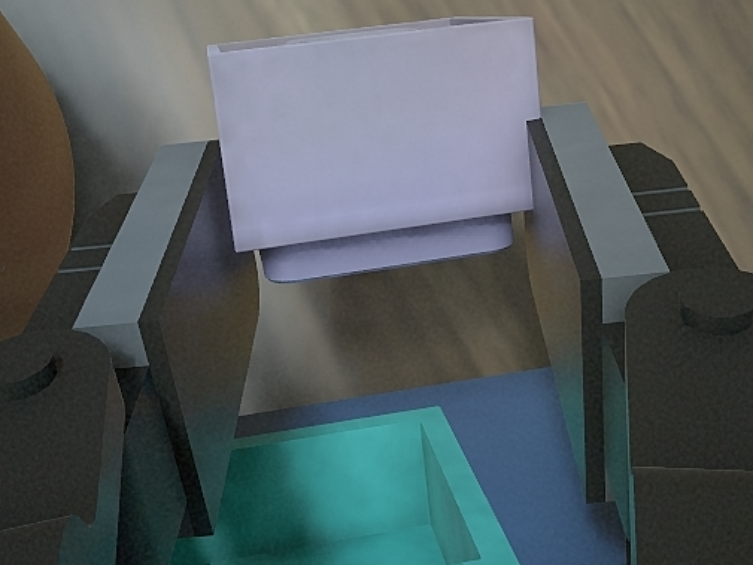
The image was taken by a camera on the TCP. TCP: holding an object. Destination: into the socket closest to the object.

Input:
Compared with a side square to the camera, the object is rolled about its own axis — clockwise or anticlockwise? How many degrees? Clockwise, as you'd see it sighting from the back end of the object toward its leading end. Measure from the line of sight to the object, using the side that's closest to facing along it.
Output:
Anticlockwise, 8°
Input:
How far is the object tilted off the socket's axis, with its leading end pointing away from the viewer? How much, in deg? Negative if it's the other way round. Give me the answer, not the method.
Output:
-1
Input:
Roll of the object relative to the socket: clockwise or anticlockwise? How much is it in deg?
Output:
Anticlockwise, 2°
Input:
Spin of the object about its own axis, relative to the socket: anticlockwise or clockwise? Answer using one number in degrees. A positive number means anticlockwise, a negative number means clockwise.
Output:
+2
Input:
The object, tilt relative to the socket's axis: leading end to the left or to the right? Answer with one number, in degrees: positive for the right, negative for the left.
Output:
0
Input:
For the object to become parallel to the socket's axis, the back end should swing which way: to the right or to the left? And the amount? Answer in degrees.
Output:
0°
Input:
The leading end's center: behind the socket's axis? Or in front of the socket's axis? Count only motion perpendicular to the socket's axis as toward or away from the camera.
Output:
Behind
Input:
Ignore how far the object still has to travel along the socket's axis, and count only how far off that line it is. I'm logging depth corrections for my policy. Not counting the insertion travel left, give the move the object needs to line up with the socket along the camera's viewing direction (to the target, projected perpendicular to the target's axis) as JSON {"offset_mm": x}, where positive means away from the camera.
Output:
{"offset_mm": -13.9}
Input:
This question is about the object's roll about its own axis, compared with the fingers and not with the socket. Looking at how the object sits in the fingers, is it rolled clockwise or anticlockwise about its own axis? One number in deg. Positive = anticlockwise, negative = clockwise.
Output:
+12
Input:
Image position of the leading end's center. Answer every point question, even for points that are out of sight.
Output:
[376, 241]
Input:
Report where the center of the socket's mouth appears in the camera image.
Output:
[296, 504]
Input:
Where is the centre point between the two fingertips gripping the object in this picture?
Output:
[383, 230]
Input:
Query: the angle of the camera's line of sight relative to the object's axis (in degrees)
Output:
77°
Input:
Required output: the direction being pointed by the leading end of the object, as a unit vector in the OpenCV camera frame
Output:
[0.11, 0.97, 0.20]
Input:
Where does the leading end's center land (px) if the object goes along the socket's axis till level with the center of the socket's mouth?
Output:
[397, 434]
